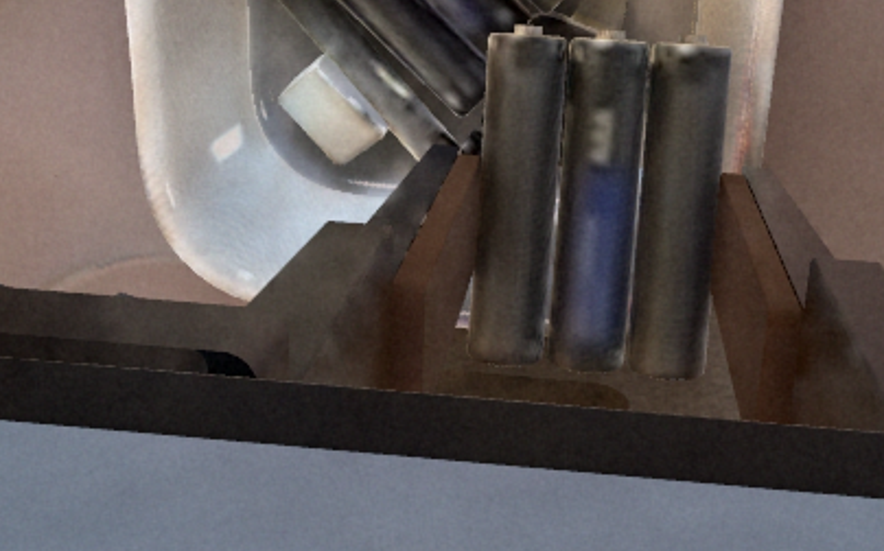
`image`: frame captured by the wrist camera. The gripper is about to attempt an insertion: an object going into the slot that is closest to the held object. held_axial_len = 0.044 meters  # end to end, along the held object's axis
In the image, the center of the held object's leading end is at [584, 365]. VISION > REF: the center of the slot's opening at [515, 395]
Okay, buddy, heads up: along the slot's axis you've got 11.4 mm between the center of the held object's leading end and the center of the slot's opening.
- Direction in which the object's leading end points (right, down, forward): [-0.07, 0.99, 0.13]
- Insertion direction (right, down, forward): [-0.05, 0.93, 0.37]
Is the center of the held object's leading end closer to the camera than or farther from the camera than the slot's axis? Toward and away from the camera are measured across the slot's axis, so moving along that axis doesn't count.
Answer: Closer
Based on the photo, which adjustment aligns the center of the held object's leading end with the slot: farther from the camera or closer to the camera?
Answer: Farther
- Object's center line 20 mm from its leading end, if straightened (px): [595, 228]
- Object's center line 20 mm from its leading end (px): [596, 217]
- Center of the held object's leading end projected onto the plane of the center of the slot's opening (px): [578, 436]
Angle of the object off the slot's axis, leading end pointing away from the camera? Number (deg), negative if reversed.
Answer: -14
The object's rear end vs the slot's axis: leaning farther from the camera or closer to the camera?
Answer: Farther
